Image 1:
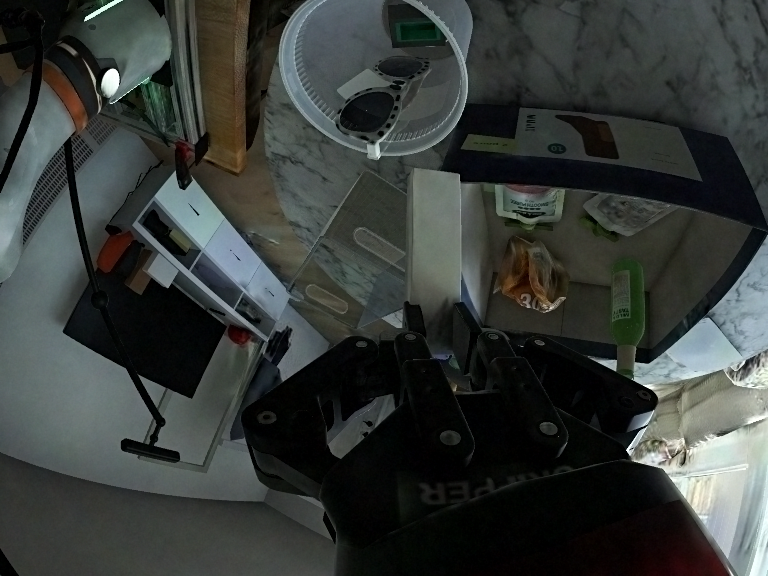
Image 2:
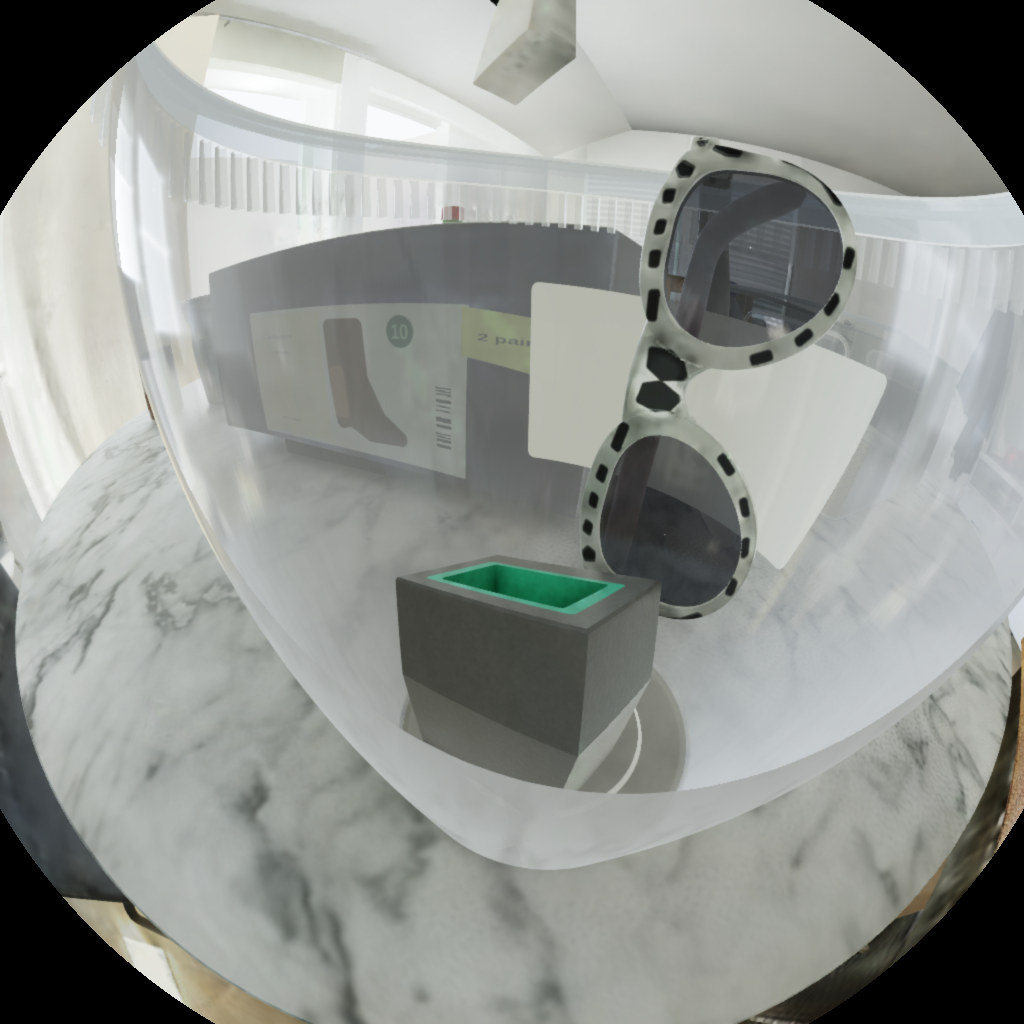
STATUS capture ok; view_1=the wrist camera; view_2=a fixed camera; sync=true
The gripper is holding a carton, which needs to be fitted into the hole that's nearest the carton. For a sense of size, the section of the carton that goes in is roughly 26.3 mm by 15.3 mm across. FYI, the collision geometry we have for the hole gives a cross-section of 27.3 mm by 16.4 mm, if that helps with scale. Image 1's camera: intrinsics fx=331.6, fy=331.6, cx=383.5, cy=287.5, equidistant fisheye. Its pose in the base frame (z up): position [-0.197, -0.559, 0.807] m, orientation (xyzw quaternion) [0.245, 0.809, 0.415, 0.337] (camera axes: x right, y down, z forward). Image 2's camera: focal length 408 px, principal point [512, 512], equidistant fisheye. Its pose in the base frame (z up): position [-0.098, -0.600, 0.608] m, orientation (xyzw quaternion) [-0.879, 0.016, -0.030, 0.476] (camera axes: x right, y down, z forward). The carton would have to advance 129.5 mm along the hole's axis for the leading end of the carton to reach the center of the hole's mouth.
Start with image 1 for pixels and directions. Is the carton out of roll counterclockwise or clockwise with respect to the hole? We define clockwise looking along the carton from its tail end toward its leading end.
clockwise
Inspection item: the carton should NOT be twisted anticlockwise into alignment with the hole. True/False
False
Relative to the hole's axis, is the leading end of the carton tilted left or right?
right
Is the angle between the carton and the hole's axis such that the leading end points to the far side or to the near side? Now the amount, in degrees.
near side, 3°
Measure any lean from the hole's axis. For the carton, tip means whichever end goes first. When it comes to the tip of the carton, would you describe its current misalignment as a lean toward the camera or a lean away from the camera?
Toward
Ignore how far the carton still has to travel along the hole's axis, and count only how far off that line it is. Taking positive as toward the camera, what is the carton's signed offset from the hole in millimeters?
+0.6 mm
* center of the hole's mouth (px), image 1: [418, 31]
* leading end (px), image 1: [433, 175]
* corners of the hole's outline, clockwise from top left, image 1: [399, 24], [436, 22], [436, 38], [400, 40]
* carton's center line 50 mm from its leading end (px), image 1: [433, 264]
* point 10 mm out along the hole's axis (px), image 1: [419, 39]
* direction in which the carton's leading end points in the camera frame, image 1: [0.03, -1.00, 0.08]
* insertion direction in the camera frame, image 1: [-0.01, -0.99, 0.14]
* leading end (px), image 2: [521, 70]
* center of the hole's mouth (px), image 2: [523, 582]
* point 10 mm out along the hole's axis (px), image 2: [523, 528]
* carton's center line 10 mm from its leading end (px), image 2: [524, 54]
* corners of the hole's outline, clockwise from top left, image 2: [440, 578], [495, 564], [609, 584], [563, 608]
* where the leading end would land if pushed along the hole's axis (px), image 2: [521, 583]
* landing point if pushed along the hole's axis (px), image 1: [418, 30]
